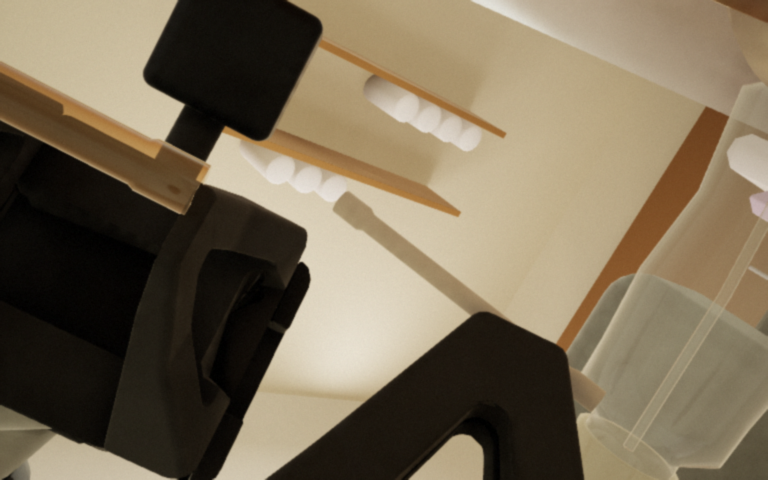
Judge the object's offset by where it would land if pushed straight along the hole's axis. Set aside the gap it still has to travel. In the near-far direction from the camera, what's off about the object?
It's too near the camera.

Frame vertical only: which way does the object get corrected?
Toward the bottom

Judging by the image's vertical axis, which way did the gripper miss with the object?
Up

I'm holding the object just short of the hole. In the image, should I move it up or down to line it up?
down

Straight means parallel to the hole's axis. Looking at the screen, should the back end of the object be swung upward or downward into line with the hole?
upward

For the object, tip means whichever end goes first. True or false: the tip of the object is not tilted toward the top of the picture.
False

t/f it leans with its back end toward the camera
true
